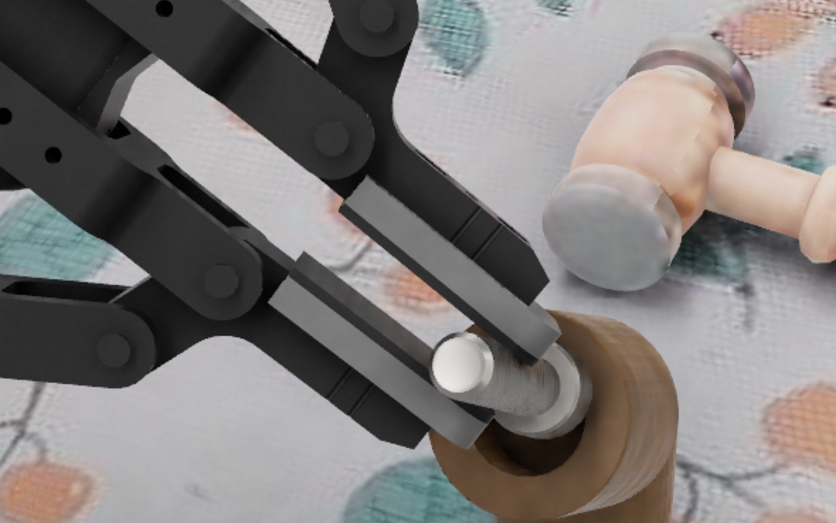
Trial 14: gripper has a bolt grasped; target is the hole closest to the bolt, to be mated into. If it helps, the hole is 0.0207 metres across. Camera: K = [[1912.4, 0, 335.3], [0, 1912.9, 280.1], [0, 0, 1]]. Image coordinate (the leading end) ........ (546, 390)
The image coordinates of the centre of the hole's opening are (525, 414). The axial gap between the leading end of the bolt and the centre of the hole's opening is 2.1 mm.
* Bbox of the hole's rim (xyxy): [466, 352, 585, 476]
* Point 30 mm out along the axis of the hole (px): (465, 417)
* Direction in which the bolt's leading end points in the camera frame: [0.35, 0.13, 0.93]
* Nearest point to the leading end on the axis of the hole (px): (521, 414)
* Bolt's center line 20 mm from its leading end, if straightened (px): (508, 391)
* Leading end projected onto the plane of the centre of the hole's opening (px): (550, 390)
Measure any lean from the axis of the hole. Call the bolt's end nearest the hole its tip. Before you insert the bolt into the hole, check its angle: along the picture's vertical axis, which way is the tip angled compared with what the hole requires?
Down
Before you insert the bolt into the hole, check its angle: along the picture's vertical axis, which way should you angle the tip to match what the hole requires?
Up
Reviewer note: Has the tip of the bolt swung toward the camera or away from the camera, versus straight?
The tip has swung 3° away from the camera.
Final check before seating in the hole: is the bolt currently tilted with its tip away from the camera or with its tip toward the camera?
It is tilted with its tip 3° away from the camera.
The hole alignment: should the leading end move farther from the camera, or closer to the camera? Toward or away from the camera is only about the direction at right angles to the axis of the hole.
Farther
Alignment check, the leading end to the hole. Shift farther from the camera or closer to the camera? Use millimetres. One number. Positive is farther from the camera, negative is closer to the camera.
4.4
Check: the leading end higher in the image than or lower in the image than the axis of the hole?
Higher
